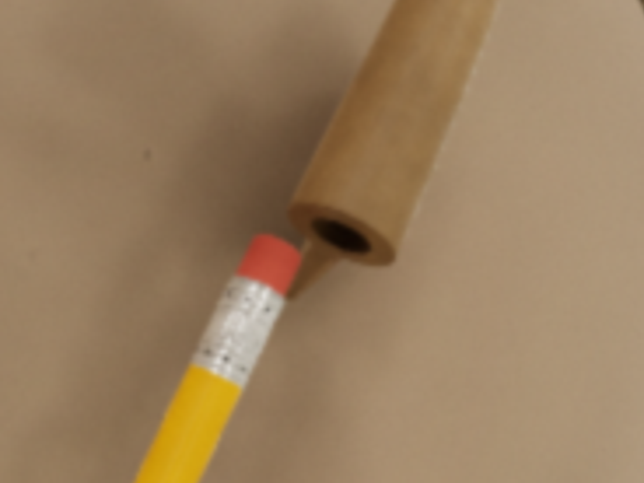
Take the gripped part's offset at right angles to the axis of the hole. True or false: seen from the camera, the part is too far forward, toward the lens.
True
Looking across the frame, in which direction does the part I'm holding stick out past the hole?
To the left.
